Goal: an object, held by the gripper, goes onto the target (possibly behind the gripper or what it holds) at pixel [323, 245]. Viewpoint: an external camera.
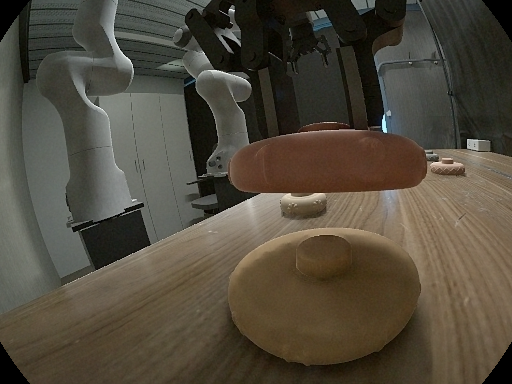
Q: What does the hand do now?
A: Swing the object's upper end 3.2 degrees to the left and 10.3 degrees nearer to the camera, pivoting on its bottom. Shift the object 3.5 mm to the left and 7.1 mm nearer to the camera. Then push it straight on.

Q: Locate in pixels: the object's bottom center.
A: x=328, y=187

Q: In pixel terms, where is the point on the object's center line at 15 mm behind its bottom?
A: x=326, y=153

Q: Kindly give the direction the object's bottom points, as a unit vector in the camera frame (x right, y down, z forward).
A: [0.04, 1.00, 0.05]

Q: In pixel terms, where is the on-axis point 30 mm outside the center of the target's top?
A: x=319, y=180

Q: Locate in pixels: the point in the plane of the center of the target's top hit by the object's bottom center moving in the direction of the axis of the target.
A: x=330, y=238
